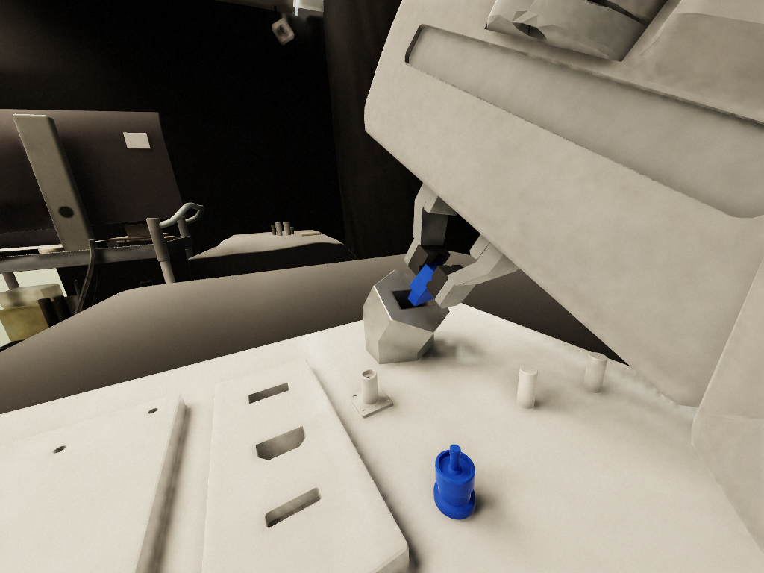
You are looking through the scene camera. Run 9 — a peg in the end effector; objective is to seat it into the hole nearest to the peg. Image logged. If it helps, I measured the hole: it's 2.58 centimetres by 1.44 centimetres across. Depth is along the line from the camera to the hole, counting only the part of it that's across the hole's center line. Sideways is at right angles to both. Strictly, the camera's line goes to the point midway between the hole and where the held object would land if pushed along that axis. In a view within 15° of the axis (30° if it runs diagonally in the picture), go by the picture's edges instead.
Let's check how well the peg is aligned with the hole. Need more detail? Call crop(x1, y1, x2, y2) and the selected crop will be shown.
crop(360, 250, 460, 350)
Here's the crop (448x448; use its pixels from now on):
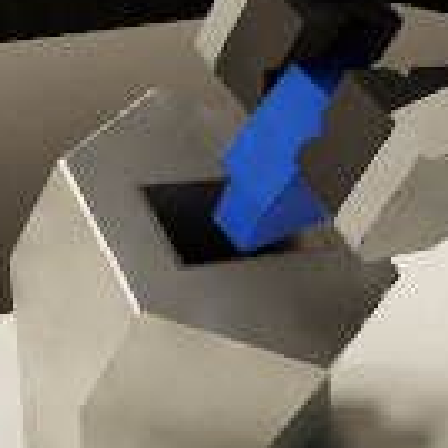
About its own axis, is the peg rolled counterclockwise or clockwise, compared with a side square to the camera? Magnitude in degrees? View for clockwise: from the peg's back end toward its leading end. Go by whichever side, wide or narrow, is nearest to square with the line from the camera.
31.0° clockwise
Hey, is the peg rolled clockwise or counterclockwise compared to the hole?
counterclockwise
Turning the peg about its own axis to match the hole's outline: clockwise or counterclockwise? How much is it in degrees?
10.0° clockwise
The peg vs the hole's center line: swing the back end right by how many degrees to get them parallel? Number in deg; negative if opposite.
6.5
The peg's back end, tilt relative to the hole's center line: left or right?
left
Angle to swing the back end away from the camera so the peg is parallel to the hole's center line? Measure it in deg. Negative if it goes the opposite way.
3.7
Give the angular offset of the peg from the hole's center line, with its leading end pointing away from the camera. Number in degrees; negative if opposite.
3.7
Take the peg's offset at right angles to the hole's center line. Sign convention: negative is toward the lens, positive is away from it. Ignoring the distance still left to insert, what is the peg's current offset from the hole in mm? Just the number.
-4.1
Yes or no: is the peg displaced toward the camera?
Yes
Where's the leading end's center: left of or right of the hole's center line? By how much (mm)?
4.7 mm right
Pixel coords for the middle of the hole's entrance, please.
[235, 217]
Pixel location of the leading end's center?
[277, 215]
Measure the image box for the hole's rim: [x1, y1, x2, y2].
[139, 173, 328, 266]
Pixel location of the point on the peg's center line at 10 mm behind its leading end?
[303, 164]
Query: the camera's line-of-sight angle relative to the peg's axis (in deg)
48.3
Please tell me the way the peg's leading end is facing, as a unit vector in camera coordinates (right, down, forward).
[-0.23, 0.70, 0.68]
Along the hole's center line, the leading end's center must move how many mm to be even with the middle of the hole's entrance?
7.6 mm
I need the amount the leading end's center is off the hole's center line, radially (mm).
6.2
